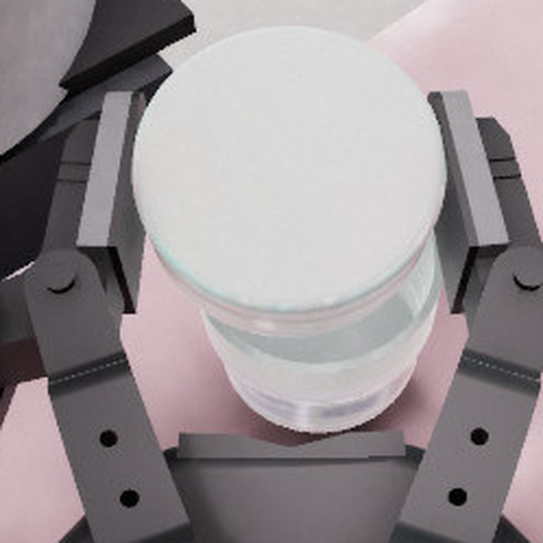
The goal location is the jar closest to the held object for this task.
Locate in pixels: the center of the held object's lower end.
[288, 198]
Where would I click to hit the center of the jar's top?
[317, 255]
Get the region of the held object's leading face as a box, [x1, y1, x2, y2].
[146, 78, 430, 337]
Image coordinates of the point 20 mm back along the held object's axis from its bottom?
[289, 155]
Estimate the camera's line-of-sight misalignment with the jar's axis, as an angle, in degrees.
30°
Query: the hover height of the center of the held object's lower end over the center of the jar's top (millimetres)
11.7 mm
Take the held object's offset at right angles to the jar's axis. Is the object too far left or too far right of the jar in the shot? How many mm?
Left, 5.2 mm
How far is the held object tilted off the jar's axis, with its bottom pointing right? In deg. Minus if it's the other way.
-2
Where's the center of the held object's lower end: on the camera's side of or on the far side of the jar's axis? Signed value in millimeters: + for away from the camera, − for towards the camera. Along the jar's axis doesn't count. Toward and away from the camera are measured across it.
6.4
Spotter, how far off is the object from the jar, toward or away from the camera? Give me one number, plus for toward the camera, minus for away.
-6.4 mm
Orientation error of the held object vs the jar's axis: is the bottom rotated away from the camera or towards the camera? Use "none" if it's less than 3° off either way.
Away
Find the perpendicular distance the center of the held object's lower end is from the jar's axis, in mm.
8.3 mm
